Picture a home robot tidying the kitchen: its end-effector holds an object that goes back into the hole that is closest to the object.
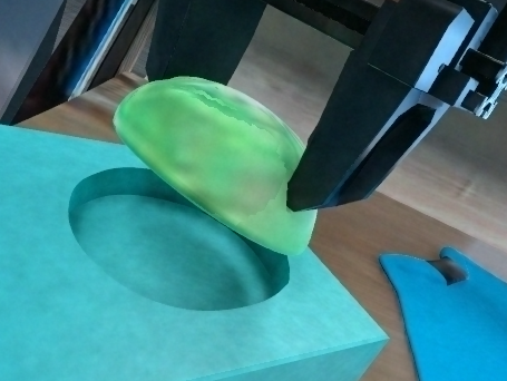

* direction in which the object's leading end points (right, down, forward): [-0.61, 0.79, 0.03]
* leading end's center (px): (205, 190)
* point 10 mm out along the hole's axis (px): (200, 201)
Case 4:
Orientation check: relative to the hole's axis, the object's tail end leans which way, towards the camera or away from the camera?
away
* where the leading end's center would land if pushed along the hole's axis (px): (186, 230)
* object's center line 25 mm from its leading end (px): (260, 118)
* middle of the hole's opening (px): (187, 229)
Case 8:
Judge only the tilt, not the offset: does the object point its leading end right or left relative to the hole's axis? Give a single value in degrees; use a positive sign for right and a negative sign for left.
-12
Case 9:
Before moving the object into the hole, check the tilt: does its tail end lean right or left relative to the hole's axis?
right
